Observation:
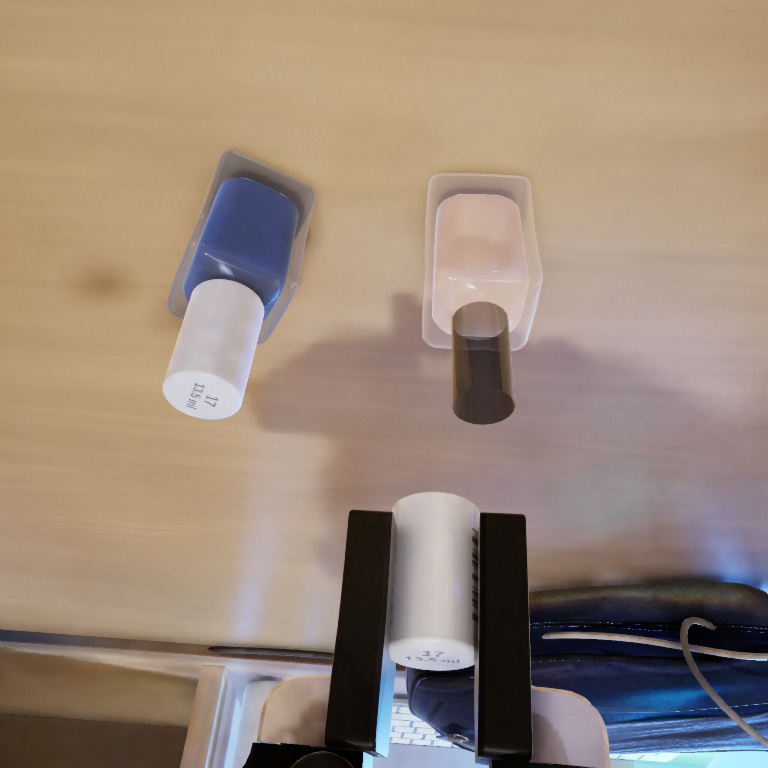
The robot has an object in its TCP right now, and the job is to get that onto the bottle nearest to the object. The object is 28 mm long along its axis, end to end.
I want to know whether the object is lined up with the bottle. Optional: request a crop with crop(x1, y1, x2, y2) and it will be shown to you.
crop(210, 318, 660, 768)
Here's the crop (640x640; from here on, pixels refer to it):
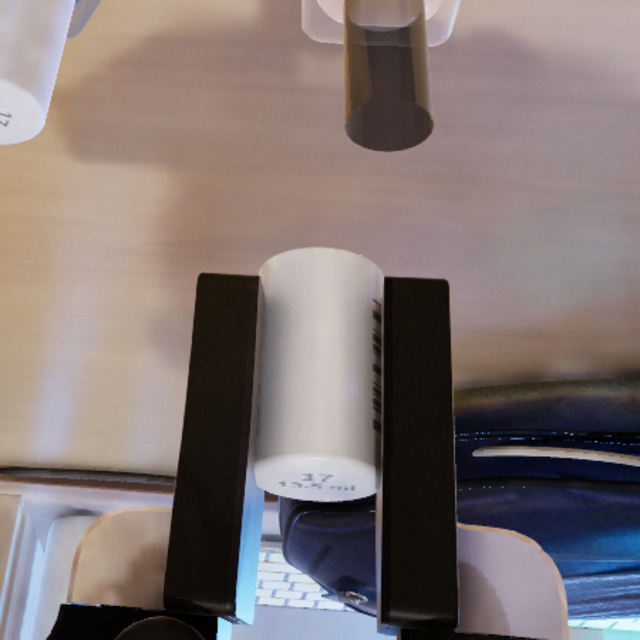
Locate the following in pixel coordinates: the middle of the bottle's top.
(388, 126)
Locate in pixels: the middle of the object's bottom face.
(320, 277)
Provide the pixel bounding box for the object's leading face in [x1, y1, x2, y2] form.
[258, 246, 383, 305]
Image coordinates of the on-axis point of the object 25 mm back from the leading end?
(317, 461)
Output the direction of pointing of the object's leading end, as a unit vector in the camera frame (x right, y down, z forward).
[0.07, -0.78, 0.62]
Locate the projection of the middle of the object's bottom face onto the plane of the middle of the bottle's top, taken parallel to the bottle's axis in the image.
(322, 145)
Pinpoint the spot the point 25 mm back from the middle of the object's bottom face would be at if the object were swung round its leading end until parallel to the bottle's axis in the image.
(319, 461)
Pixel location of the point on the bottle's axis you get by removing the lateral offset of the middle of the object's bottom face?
(394, 261)
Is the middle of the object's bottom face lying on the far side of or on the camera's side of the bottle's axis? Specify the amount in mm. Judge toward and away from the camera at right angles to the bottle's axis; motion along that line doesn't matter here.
Far side, 4.6 mm
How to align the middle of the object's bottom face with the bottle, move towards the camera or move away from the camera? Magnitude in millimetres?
Towards, 4.6 mm
